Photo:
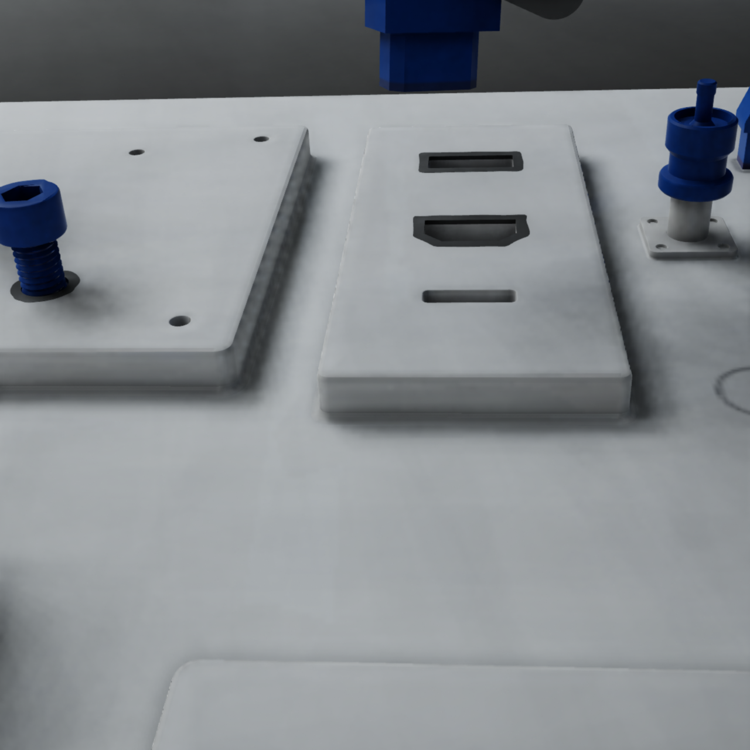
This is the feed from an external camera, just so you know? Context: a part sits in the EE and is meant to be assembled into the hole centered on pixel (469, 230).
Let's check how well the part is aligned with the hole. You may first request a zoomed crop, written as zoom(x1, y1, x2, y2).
zoom(320, 0, 680, 360)
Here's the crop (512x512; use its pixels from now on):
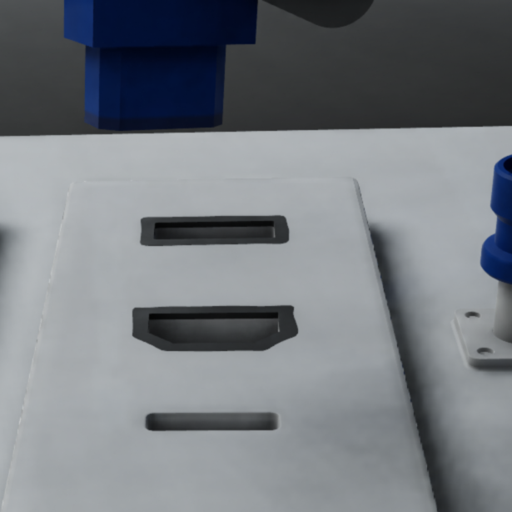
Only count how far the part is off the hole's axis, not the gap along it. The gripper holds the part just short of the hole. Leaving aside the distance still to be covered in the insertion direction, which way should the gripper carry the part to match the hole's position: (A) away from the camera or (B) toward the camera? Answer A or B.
A
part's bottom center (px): (155, 124)
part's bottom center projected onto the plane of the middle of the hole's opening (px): (159, 351)
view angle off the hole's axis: 65 degrees
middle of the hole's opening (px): (212, 328)
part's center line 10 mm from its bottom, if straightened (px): (154, 43)
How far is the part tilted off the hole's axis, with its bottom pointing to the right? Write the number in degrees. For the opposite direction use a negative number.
-3
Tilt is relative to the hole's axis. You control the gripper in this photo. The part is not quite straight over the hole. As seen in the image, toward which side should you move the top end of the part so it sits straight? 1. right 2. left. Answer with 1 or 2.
2
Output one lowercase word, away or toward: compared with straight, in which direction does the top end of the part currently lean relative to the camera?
away
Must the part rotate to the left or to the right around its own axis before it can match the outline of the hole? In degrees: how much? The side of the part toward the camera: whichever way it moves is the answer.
22 degrees left
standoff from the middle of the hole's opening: 31 mm
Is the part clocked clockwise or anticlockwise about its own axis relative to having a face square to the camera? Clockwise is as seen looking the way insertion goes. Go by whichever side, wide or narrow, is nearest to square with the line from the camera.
anticlockwise
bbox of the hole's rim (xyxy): [148, 313, 277, 342]
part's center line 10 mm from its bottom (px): (158, 41)
